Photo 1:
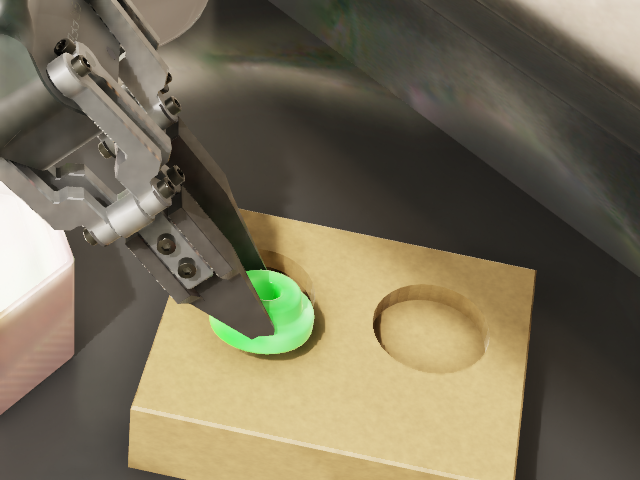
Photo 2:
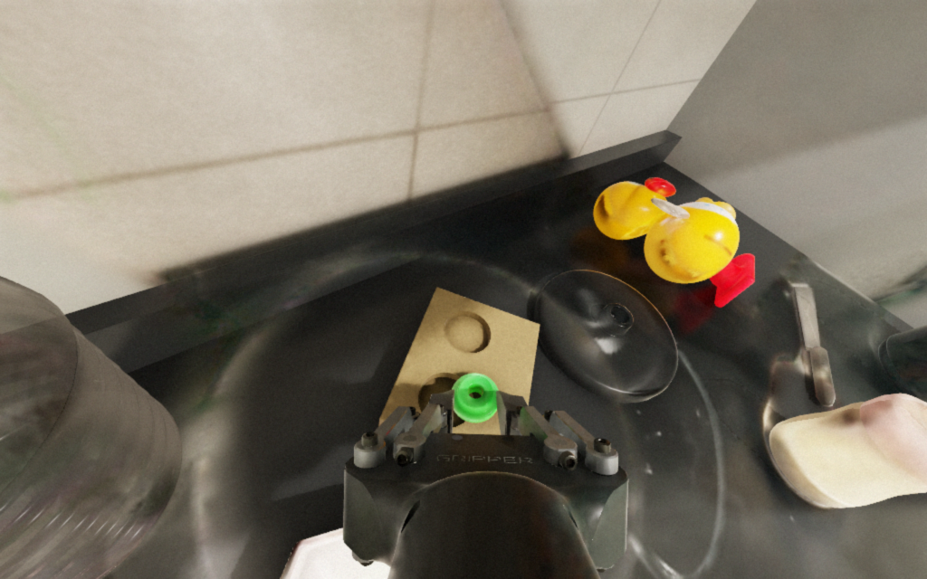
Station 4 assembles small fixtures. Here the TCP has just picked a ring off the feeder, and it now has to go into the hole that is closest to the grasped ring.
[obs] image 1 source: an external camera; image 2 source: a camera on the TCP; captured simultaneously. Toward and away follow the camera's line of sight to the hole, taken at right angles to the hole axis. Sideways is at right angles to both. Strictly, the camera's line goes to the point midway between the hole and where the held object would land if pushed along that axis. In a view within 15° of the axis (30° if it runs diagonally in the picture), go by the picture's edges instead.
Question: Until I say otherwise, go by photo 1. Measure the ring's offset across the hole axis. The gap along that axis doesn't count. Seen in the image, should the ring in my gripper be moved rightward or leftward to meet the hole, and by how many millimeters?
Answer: Leftward, 2.5 mm
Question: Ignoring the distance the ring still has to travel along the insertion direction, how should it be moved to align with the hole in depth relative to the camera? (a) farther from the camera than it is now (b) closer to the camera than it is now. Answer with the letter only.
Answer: a
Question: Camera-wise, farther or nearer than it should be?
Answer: Nearer
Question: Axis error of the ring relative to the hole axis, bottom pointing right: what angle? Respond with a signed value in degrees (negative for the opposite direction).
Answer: -1
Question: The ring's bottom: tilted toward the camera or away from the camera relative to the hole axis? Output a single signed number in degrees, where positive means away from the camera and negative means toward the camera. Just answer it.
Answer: -12
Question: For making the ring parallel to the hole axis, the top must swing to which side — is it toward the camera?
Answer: Yes
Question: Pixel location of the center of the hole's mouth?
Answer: [256, 291]
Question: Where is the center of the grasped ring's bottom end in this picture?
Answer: [260, 323]
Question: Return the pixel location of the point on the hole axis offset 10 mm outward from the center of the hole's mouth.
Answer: [259, 270]
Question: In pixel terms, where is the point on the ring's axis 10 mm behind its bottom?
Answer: [264, 297]
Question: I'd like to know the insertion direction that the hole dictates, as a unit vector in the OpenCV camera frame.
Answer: [-0.11, 0.70, 0.71]
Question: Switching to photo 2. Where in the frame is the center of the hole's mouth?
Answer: [446, 398]
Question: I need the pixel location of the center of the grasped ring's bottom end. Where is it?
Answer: [474, 398]
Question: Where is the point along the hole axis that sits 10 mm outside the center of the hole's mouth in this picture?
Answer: [449, 393]
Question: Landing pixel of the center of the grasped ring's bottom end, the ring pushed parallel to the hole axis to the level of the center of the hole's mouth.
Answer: [472, 401]
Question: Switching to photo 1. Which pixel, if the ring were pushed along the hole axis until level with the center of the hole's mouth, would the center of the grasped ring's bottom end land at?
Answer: [259, 334]
